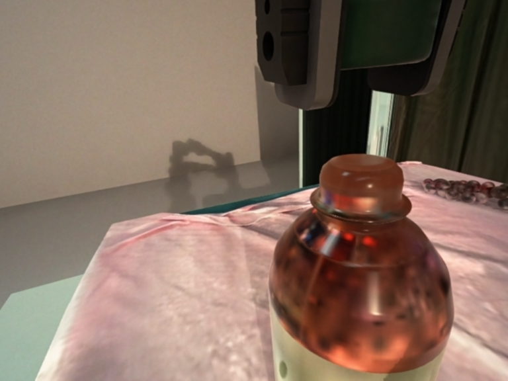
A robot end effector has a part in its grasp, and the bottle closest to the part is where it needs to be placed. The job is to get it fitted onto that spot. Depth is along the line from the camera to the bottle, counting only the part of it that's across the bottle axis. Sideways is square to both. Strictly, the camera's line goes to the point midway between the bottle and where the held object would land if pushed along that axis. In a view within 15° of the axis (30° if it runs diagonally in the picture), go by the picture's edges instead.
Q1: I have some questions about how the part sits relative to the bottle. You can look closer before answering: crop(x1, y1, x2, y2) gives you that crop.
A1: crop(210, 0, 490, 280)
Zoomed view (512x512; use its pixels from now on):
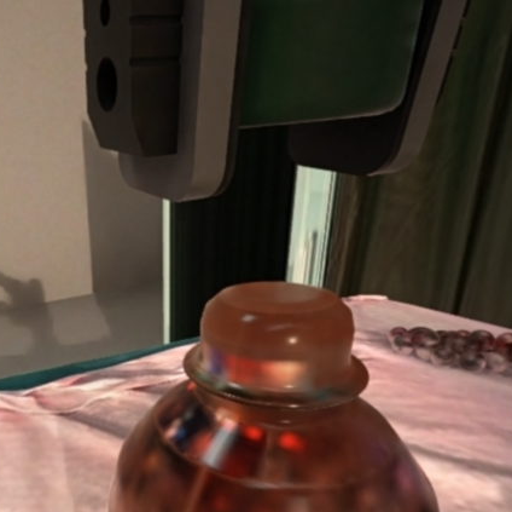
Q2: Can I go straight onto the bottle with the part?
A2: Not yet. Swing the part's rear end 3.4 deg away from the viewer, pivoting on its bottom. Then slide it straight on.
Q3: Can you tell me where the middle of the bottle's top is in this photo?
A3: [276, 291]
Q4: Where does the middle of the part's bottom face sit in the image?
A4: [280, 123]
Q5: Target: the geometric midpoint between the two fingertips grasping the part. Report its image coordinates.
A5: [268, 134]
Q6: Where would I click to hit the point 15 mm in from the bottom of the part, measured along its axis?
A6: [292, 6]
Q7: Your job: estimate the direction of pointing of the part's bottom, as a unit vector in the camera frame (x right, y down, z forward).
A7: [0.08, 0.90, 0.44]
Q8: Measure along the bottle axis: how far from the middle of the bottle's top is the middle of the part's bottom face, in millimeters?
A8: 27.4 mm
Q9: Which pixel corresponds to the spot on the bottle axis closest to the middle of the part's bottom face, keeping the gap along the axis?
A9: [291, 123]
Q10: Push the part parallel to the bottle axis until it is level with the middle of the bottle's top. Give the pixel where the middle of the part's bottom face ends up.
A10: [267, 294]
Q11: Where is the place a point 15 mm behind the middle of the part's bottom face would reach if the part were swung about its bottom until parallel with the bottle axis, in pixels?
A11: [289, 8]
